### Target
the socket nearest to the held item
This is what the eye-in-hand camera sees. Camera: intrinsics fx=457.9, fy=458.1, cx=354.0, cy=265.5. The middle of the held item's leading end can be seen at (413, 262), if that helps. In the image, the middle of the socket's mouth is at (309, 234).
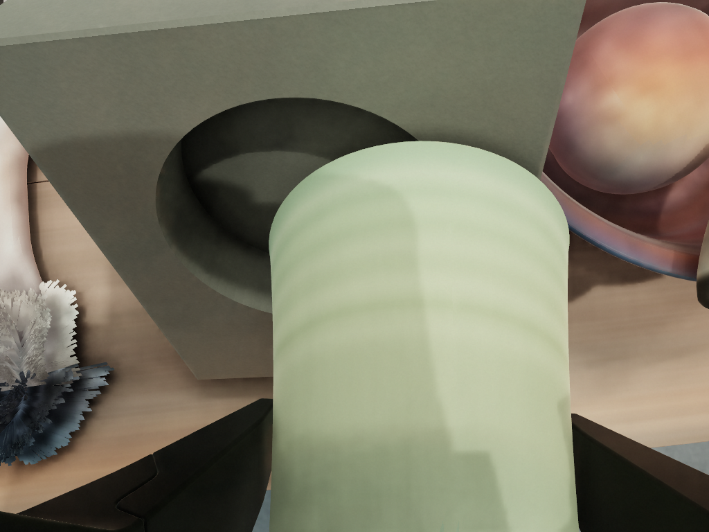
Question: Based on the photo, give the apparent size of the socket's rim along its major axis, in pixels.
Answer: 303
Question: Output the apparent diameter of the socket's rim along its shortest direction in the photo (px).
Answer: 219
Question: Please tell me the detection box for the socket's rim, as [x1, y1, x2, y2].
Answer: [155, 98, 457, 318]
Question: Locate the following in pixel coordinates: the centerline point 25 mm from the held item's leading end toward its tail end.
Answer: (414, 340)
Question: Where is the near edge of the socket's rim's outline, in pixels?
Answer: (291, 97)
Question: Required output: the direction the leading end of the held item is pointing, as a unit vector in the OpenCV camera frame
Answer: [0.07, -0.76, 0.65]
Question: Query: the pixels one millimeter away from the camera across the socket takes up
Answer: 2.6
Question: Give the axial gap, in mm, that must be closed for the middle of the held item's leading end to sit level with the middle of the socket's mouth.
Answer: 5.1 mm
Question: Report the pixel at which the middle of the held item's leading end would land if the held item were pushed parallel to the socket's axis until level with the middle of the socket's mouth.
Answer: (411, 249)
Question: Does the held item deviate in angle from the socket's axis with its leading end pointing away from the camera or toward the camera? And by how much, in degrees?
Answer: 0.9° toward
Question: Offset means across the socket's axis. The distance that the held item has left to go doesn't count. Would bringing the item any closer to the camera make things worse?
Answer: No
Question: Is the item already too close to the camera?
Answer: No
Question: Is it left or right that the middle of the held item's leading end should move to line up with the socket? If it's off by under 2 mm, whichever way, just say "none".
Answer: Left
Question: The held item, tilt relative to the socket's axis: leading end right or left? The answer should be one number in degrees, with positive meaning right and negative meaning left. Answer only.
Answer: 3.7
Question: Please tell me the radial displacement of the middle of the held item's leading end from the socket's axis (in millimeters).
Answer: 29.4
